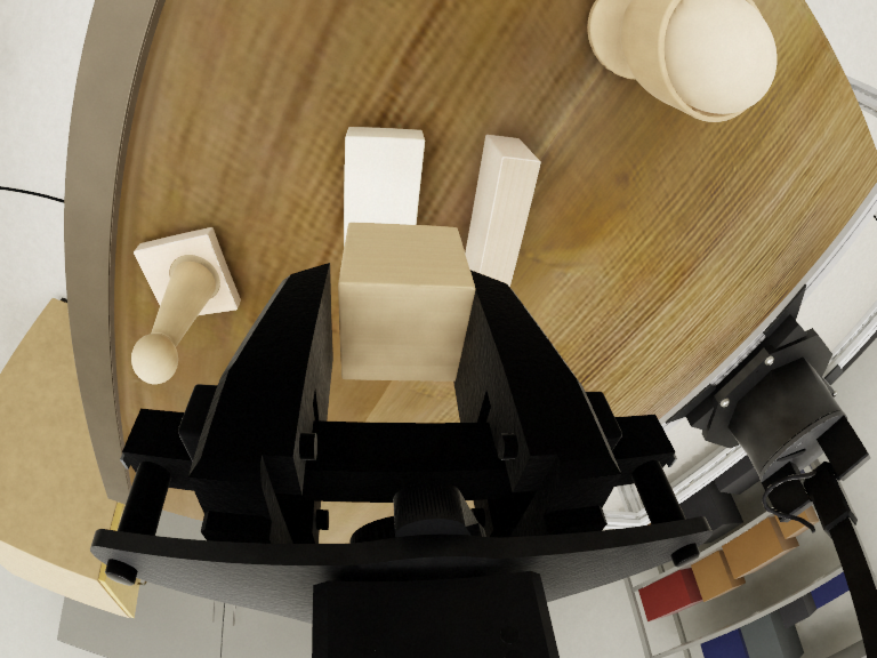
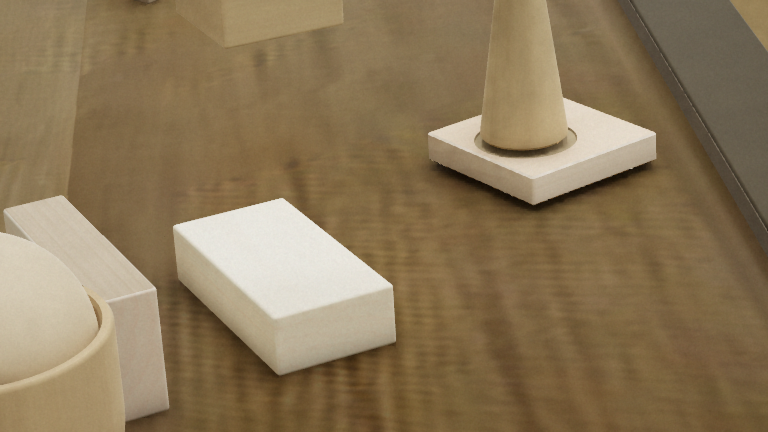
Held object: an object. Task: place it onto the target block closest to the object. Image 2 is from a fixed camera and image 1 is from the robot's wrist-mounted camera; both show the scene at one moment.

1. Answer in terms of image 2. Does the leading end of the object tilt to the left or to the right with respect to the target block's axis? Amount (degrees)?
left, 1°
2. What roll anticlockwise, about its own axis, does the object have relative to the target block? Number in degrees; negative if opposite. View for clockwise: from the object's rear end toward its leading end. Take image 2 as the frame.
0
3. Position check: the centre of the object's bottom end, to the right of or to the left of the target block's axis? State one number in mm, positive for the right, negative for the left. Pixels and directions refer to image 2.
0.0
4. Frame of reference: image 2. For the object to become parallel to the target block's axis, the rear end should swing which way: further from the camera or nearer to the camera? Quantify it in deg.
further, 1°
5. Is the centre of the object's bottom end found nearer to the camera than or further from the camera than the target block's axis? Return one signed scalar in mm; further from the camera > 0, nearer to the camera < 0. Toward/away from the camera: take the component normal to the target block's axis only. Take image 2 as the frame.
-12.7
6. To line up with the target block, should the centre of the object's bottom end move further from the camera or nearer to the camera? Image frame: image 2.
further
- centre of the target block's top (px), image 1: [380, 208]
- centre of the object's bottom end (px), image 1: [399, 269]
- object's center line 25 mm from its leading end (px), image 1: [402, 329]
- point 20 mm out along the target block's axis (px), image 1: [380, 231]
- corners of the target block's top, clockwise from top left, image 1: [344, 136], [425, 139], [412, 270], [344, 269]
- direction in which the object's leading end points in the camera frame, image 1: [-0.10, -0.65, 0.75]
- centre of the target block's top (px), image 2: [278, 253]
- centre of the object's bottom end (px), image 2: [259, 19]
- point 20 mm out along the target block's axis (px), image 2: [272, 175]
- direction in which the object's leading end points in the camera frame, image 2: [0.04, 0.91, 0.42]
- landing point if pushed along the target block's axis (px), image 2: [280, 276]
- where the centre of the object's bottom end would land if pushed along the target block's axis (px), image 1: [394, 182]
